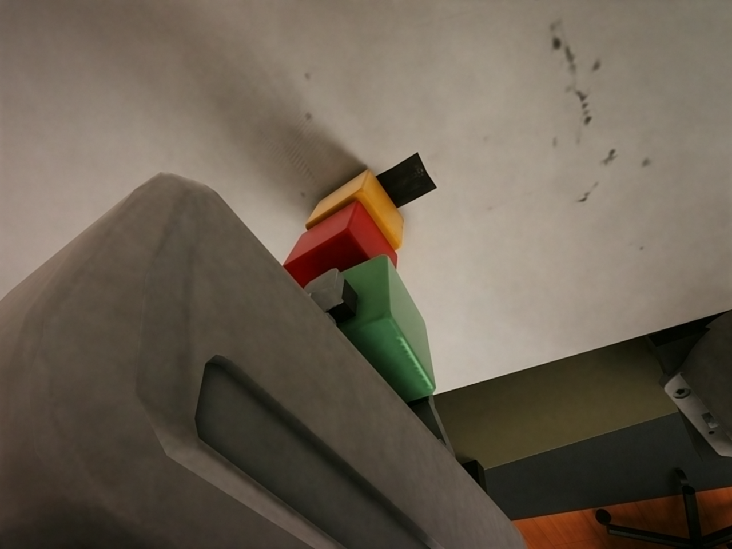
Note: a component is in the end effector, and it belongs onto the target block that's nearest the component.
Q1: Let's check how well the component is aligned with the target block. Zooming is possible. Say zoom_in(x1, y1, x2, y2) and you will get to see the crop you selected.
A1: zoom_in(200, 160, 490, 450)
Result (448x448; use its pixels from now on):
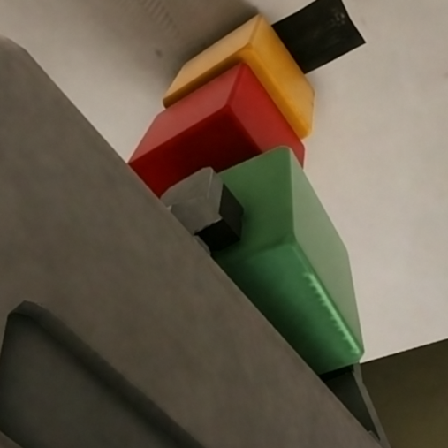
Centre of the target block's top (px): (211, 188)
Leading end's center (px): (254, 225)
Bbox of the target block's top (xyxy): [121, 105, 301, 259]
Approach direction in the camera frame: [0.11, -0.50, 0.86]
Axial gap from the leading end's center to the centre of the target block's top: 20.1 mm
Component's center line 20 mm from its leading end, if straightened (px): (246, 263)
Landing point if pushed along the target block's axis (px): (261, 193)
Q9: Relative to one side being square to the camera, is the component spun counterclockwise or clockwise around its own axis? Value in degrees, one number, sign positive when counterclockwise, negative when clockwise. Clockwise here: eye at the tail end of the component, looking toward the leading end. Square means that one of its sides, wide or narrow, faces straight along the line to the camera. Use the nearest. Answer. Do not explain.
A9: 30
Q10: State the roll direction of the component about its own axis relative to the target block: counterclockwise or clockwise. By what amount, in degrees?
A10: Clockwise, 7°
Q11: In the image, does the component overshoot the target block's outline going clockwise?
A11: Yes.
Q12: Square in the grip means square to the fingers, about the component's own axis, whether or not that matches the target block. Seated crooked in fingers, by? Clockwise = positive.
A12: +7°
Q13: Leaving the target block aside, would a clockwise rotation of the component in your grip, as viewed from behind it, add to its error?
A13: Yes
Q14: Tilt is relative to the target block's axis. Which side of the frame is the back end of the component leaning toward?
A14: Right
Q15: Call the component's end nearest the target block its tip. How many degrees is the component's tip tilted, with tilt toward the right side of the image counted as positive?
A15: -5°
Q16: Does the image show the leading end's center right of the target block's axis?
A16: Yes
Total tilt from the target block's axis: 5°
